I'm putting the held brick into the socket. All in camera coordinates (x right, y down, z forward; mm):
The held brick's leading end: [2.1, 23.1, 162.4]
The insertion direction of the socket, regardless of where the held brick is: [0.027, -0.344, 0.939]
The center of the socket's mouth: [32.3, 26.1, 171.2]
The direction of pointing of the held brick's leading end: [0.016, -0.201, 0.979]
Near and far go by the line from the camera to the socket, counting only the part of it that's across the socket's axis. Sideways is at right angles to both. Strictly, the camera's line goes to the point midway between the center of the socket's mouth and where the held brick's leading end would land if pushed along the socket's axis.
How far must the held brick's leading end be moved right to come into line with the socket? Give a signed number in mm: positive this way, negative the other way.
+28.7
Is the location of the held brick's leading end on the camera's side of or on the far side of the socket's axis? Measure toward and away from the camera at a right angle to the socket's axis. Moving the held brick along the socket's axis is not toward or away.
Camera's side
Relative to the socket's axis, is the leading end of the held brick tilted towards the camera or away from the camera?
Away
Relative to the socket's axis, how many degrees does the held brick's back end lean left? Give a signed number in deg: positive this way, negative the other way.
-2
